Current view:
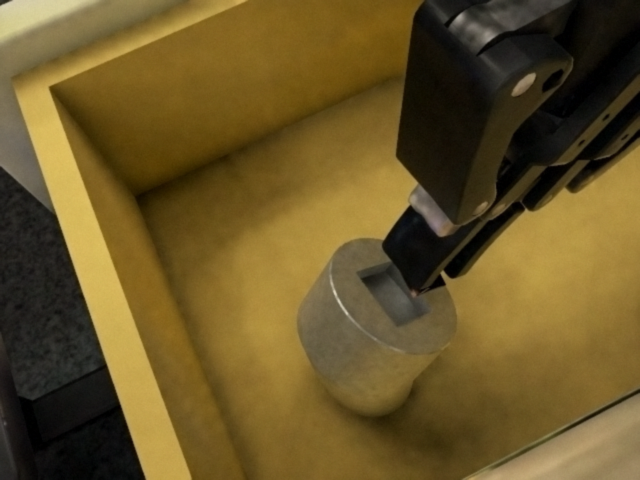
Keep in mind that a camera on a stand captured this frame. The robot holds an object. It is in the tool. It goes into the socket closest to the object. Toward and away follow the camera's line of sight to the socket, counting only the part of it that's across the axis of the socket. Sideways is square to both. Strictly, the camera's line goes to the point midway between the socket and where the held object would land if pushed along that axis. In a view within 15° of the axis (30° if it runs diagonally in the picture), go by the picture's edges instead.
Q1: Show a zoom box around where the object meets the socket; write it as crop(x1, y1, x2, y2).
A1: crop(350, 190, 490, 330)
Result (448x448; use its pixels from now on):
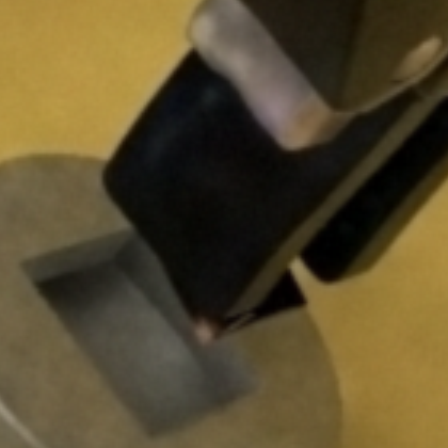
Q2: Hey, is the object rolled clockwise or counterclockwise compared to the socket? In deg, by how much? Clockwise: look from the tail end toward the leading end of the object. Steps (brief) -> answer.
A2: Across its leading end, its midline runs from (166, 170) to (254, 329)
Matched to the socket, that would run from (164, 170) to (256, 329)
So it's rolled about 2° clockwise
Final answer: 2 deg clockwise
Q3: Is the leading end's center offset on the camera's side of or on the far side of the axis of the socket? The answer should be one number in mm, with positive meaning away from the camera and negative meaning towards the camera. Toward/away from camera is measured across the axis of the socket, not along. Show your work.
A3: Leading end at (209, 249), socket at (146, 325)
Gap along the axis ≈ 14.1 mm
Pushed straight in, it lands at (148, 323)
Its miss has a component of 3.6 px away from the camera
Scale that way ≈ 5.36 px/mm
Offset = 3.6 / 5.36 = 0.7 mm
Final answer: 0.7
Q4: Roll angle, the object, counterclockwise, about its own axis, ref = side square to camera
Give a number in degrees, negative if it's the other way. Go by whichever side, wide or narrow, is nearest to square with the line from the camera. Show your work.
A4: Across its leading end, its midline runs from (166, 170) to (254, 329)
Square to the camera, that would run from (152, 176) to (268, 322)
So it's rolled about 14° clockwise
Final answer: -14
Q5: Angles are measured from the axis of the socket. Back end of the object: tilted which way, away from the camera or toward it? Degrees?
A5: Toward the camera, 5°
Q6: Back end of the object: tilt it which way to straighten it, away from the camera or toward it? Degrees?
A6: Away from the camera, 5°
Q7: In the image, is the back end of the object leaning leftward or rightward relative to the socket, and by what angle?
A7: Rightward, 10°
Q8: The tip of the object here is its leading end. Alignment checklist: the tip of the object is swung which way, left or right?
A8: left
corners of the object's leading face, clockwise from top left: (113, 183), (215, 157), (303, 313), (202, 347)
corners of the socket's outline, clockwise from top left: (16, 261), (143, 223), (272, 387), (148, 439)
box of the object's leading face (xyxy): [113, 157, 303, 347]
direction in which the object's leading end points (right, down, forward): [-0.49, 0.50, 0.72]
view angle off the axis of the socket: 51 deg
